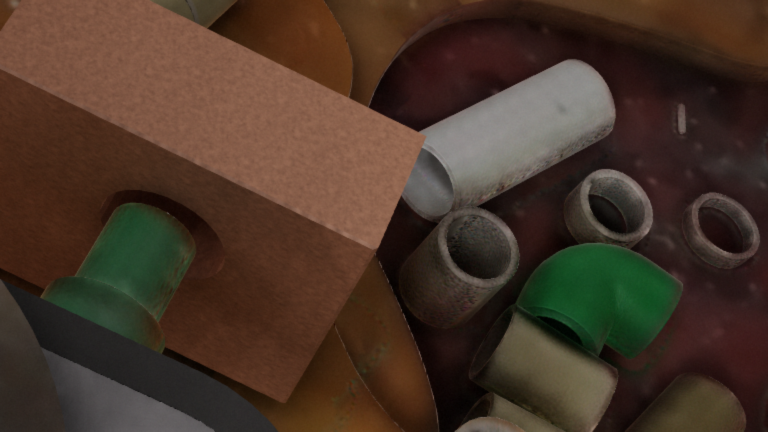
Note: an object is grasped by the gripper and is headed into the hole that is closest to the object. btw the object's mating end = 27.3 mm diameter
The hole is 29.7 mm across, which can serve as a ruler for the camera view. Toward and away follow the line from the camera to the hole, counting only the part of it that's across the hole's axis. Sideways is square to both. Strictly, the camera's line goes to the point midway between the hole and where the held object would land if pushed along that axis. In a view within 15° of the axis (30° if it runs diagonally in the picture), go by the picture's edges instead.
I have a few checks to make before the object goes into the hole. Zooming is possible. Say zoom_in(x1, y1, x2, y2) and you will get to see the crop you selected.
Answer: zoom_in(40, 120, 310, 390)
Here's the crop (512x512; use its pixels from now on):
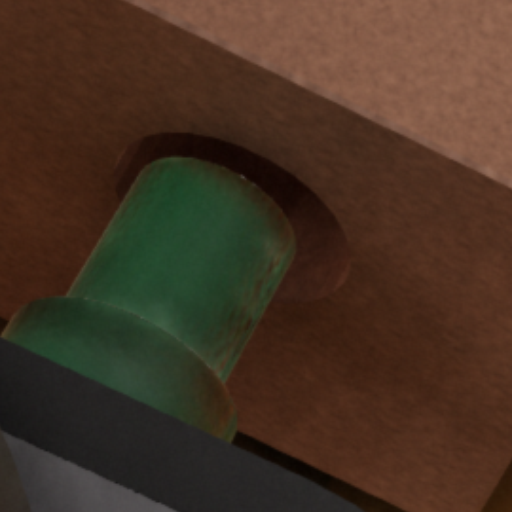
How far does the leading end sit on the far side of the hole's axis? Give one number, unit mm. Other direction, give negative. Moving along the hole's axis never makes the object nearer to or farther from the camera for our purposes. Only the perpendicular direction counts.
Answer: -4.9
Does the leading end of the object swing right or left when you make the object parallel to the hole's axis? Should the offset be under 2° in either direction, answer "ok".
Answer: ok
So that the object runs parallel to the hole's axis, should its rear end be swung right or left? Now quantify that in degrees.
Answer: right, 1°
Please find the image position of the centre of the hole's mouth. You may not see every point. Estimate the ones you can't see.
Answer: (231, 220)
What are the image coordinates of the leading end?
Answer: (218, 213)
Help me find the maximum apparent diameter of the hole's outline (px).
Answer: 259 px
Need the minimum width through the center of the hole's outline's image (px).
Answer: 136 px
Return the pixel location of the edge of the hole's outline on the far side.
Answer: (199, 278)
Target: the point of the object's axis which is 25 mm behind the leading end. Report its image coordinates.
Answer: (122, 383)
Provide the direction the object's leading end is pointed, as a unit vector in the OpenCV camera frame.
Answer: [0.34, -0.74, 0.59]
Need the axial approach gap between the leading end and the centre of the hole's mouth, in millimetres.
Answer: 3.1 mm
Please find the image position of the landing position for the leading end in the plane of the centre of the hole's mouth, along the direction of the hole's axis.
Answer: (229, 192)
